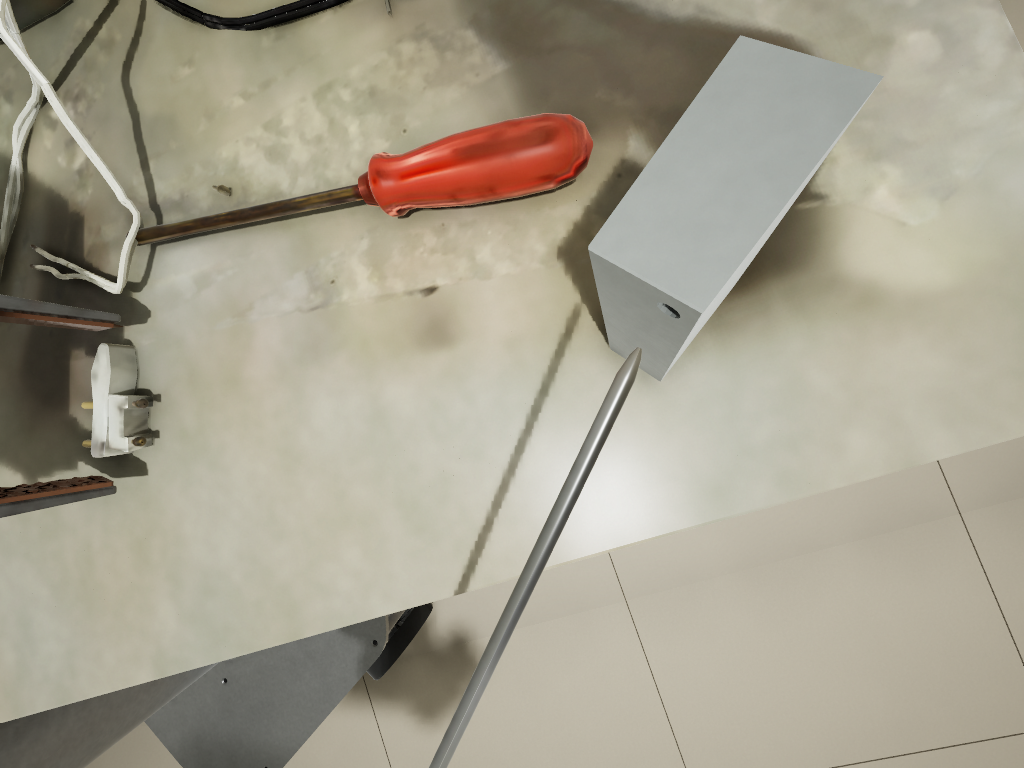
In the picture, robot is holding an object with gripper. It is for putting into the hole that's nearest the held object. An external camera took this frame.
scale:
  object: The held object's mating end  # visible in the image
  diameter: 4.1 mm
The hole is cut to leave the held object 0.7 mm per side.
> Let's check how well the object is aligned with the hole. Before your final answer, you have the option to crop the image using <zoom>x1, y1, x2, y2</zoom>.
<zoom>520, 290, 710, 480</zoom>
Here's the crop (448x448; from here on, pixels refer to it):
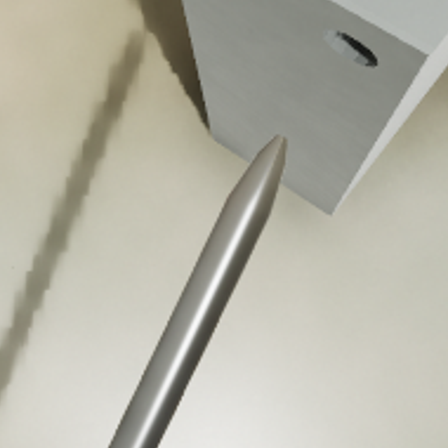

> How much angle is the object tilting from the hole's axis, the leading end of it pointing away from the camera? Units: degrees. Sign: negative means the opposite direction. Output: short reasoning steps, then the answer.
If it were straight, the object would be seen about 79° from end-on
It's seen about 87° from end-on
Its rear end leans 87 - 79 = 8° away from the camera, so its leading end points towards the camera
Final answer: -8

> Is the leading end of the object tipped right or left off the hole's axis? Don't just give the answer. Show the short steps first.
Leading end at (282, 136)
20 mm back along its center line: (183, 341)
If it were straight, that would be at (142, 321)
The difference has a component of 45.1 px right
At about 11.52 px/mm, that's 45.1 / 11.52 = 3.9 mm
Its rear end leans asin(3.9 / 20) = 11° that way, so its leading end points left
Final answer: left
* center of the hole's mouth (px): (349, 48)
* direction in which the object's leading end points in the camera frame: [0.38, -0.91, -0.18]
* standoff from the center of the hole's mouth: 9.4 mm
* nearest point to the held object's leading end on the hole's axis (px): (282, 137)
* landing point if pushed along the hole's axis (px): (349, 47)
